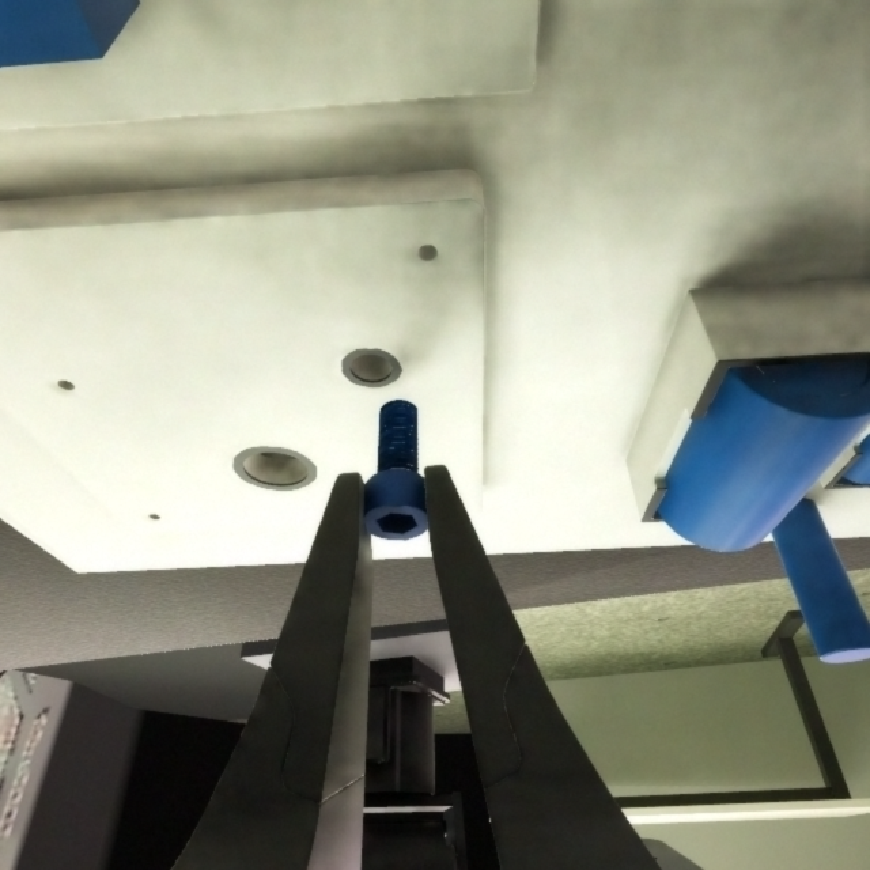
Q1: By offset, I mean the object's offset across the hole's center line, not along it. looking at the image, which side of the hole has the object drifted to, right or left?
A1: right

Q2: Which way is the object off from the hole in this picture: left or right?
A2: right

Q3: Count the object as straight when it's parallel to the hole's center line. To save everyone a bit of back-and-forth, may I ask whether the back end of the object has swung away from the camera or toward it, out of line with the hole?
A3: Toward

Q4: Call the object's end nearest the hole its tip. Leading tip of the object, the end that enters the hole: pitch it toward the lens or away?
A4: Toward the lens

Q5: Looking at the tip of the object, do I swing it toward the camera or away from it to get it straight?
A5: Toward

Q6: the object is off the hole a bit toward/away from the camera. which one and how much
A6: away, 3.3 mm

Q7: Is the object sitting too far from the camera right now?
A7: Yes

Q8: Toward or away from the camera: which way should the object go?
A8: Toward the camera
